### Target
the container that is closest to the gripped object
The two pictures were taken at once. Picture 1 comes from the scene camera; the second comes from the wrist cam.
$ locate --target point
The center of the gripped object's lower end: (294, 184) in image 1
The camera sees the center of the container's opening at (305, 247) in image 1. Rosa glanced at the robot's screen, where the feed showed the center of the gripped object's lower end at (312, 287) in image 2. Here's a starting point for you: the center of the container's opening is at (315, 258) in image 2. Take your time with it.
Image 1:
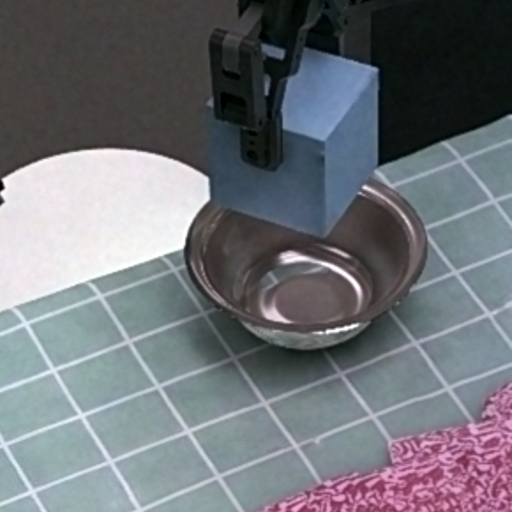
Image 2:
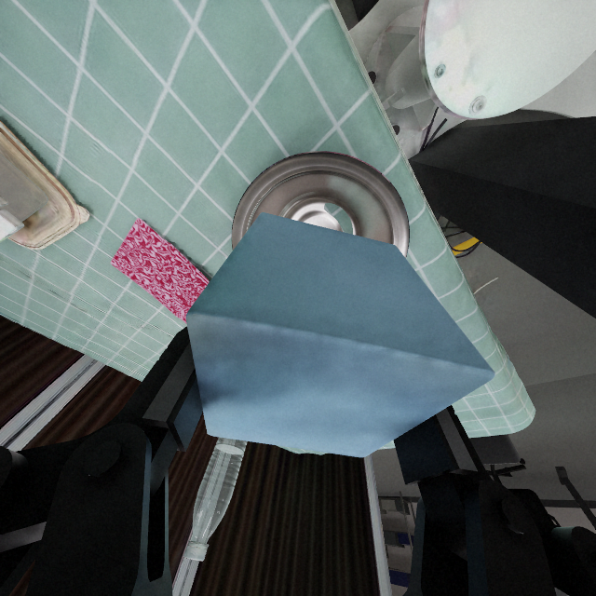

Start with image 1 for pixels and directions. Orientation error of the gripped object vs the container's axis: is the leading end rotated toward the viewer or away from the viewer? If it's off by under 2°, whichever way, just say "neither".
toward
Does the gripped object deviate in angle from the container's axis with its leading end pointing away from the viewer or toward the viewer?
toward
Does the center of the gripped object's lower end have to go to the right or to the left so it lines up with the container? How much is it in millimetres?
right, 5.5 mm
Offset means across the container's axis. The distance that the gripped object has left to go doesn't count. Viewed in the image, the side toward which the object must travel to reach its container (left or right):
Right
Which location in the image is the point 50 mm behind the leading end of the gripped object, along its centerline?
(293, 113)
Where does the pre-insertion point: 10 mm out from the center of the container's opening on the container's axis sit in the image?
(305, 234)
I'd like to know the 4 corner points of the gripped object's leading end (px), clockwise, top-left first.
(264, 130), (379, 165), (324, 239), (208, 203)
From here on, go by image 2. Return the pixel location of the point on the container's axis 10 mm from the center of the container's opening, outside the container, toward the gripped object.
(315, 264)
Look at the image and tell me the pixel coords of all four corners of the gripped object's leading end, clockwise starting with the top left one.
(259, 210), (399, 245), (346, 337), (249, 318)
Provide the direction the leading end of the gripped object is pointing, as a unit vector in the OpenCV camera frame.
[0.06, -0.62, 0.78]
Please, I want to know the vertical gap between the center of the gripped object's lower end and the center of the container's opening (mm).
47.7 mm
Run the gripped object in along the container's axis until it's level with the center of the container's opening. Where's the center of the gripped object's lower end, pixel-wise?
(315, 251)
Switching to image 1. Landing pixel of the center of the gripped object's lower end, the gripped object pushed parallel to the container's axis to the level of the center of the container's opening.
(295, 246)
